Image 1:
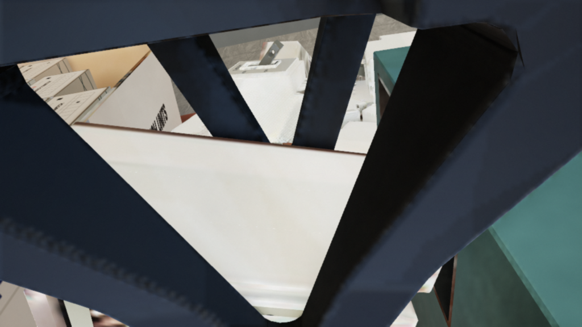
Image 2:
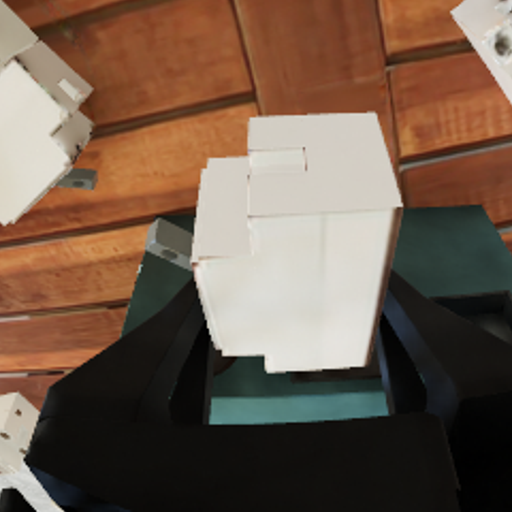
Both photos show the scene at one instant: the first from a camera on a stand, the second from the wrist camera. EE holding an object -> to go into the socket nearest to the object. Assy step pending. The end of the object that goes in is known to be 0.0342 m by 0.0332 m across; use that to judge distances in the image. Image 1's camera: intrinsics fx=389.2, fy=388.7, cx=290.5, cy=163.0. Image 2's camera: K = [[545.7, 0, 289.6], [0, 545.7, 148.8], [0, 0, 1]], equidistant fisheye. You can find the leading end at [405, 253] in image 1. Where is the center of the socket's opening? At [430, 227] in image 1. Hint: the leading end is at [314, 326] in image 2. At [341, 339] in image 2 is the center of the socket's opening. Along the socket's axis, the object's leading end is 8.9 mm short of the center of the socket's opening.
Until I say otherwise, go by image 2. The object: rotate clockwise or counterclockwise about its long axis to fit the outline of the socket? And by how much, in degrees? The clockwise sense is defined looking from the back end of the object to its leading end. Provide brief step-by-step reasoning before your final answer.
Across its leading end, its midline runs from [265, 328] to [362, 323]
Matched to the socket, that would run from [265, 328] to [362, 323]
So it's rolled about 0°
=> 0°

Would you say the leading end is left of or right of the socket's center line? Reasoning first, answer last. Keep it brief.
Leading end at [314, 326], socket at [341, 339]
Gap along the axis ≈ 8.9 mm
Pushed straight in, it lands at [313, 344]
Its miss has a component of 27.2 px left
Scale that way ≈ 2.84 px/mm
Offset = 27.2 / 2.84 = 9.6 mm
=> left

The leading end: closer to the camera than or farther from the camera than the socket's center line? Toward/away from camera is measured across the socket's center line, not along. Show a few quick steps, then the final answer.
Image 2: leading end at [314, 326], socket at [341, 339]
Image 1: leading end at [405, 253], socket at [430, 227]
Let g be the gap along the axis, d the offset away from image 2's camera, and s the offset to the right in image 2
s ≈ -9.6 mm
In image 2 it looks 3.8 mm out along the axis: 0.69 g + 0.72 d + 0.03 s = 3.8
In image 1 it looks 6.7 mm out along the axis: 0.97 g + 0.17 d + 0.15 s = 6.7
Solving: g = 8.9 mm, d = -2.8 mm
=> closer

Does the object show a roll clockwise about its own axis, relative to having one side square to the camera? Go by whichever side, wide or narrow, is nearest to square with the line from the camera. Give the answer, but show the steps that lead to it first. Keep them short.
Across its leading end, its midline runs from [265, 328] to [362, 323]
Square to the camera, that would run from [265, 325] to [362, 326]
So it's rolled about 5° counterclockwise
=> no

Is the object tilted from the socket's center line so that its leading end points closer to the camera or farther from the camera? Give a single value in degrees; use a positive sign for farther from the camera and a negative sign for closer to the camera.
16

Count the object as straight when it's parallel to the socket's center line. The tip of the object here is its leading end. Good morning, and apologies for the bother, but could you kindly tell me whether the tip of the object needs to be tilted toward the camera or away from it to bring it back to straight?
Toward

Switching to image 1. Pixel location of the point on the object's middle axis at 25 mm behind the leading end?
[302, 244]

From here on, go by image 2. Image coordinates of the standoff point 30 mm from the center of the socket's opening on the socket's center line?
[345, 275]

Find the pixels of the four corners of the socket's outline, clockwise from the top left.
[291, 308], [380, 303], [397, 372], [295, 379]

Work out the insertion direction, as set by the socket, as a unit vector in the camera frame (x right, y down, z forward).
[0.01, 0.89, 0.45]

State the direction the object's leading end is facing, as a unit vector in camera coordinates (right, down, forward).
[0.03, 0.74, 0.68]

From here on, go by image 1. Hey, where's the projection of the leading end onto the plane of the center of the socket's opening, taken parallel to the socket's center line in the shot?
[443, 248]

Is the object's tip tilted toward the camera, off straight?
No.

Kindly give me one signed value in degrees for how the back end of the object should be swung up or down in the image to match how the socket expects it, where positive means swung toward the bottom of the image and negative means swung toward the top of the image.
+10°

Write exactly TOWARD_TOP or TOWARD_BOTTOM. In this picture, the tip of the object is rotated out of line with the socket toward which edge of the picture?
TOWARD_BOTTOM
